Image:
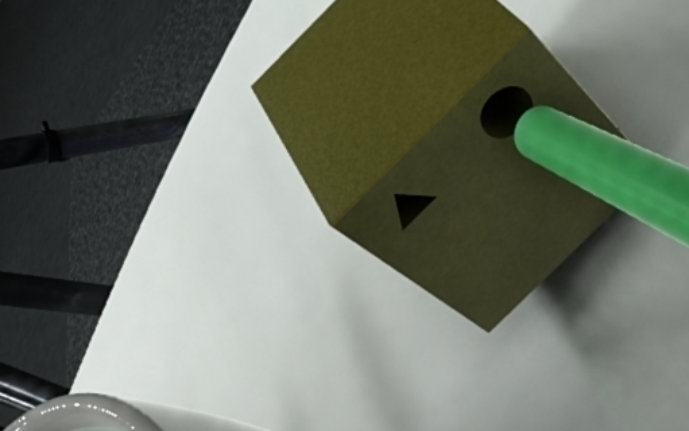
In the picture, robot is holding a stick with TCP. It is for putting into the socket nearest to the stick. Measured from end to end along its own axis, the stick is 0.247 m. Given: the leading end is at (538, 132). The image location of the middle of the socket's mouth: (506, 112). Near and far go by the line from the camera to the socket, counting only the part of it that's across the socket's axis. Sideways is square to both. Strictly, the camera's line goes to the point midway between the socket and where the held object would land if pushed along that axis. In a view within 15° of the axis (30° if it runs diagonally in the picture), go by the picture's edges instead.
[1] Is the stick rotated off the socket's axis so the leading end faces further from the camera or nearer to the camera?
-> Further
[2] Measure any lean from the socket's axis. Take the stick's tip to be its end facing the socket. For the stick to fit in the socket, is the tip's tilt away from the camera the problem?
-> Yes
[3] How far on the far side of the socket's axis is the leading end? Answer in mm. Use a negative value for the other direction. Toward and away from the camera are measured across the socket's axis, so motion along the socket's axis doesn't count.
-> -1
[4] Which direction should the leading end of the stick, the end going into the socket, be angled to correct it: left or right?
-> right
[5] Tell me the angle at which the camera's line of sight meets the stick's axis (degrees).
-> 33°
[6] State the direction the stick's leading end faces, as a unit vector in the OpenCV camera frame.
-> [-0.41, -0.25, 0.87]
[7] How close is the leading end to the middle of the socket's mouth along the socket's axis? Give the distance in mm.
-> 9 mm
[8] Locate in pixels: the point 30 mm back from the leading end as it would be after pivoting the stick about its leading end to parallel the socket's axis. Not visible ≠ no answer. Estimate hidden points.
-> (661, 255)
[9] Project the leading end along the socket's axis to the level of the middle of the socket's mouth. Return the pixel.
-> (509, 102)
